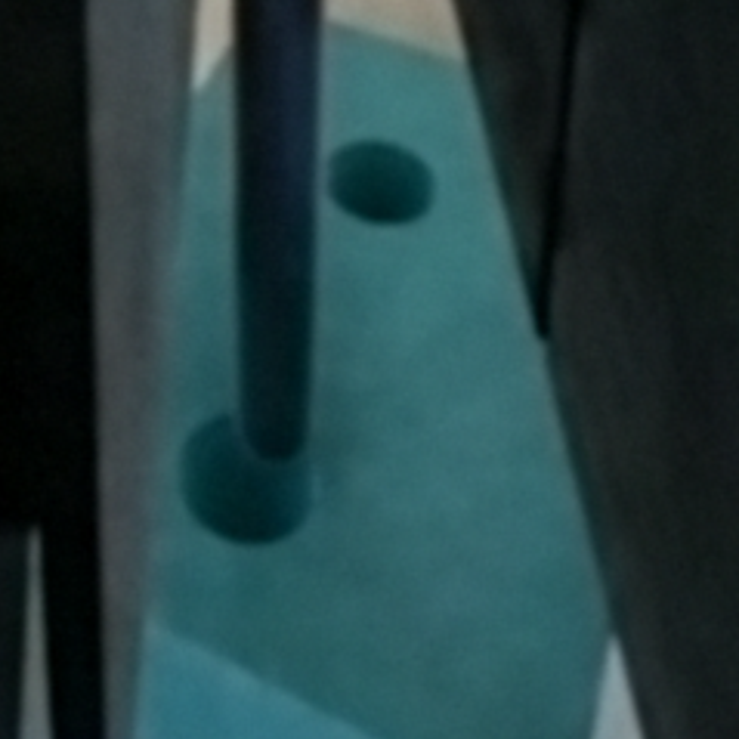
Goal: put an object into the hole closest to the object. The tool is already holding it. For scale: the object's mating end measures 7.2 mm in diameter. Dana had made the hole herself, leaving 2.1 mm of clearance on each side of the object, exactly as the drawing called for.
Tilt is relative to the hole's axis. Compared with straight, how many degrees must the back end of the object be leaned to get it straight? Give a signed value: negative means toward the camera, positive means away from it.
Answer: +4°

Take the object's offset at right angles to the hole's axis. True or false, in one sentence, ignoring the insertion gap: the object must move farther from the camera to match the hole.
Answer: False, it must not move farther from the camera.

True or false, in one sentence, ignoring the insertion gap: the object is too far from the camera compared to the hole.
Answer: True, it is too far from the camera.

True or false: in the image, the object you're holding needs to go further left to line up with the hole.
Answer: True
